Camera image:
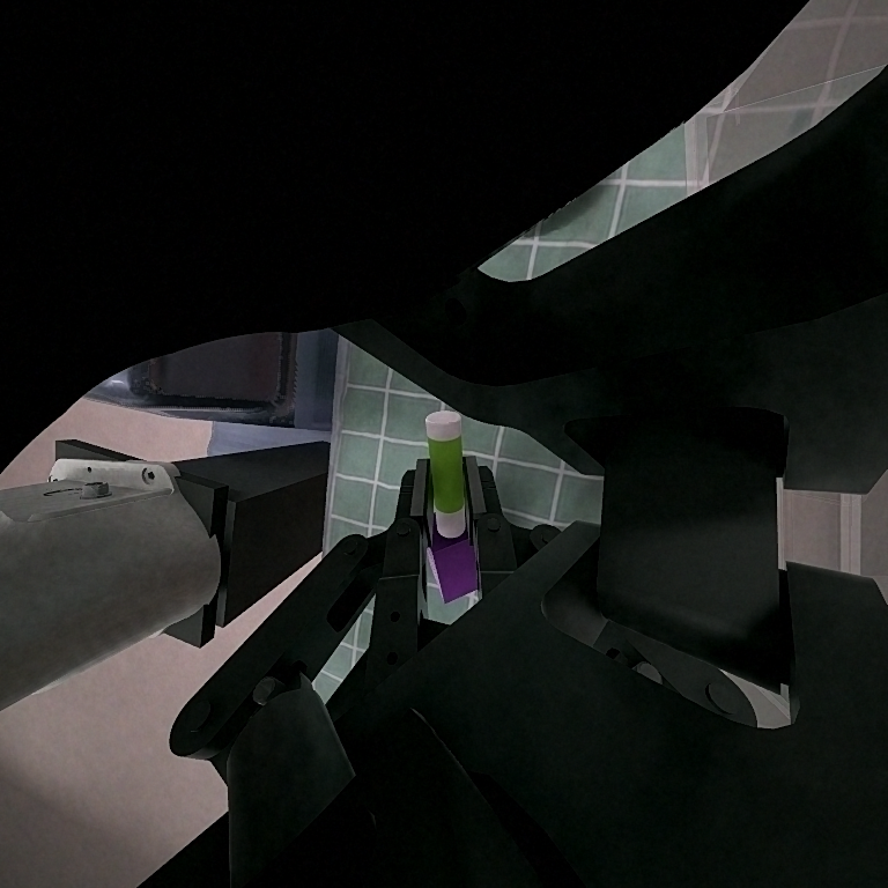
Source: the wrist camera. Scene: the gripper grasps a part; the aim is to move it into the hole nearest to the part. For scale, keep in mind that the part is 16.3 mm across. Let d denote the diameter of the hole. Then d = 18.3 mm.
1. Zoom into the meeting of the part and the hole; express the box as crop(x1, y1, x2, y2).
crop(380, 430, 550, 600)
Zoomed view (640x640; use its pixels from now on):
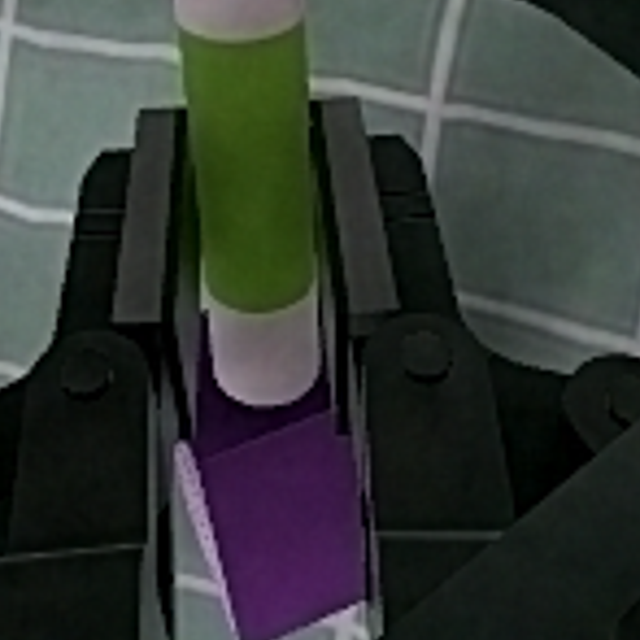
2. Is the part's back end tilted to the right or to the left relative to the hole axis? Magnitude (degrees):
right, 5°
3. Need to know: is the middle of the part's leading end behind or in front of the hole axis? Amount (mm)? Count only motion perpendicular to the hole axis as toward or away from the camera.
in front, 6.3 mm
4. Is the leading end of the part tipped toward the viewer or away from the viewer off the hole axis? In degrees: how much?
away, 1°
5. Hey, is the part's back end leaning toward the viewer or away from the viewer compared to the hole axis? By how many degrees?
toward, 1°
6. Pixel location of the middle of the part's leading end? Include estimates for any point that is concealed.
(267, 368)
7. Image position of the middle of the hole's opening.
(266, 353)
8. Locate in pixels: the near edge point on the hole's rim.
(274, 395)
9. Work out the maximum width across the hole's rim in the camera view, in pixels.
114 px
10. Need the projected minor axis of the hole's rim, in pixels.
82 px
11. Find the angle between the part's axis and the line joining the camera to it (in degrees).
45°
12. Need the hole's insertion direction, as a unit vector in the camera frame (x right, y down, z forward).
[0.15, 0.88, 0.46]
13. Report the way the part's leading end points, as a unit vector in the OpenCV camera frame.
[0.07, 0.88, 0.47]
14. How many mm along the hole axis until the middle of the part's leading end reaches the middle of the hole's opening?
3.0 mm
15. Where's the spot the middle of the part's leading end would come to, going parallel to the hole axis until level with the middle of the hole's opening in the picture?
(269, 382)
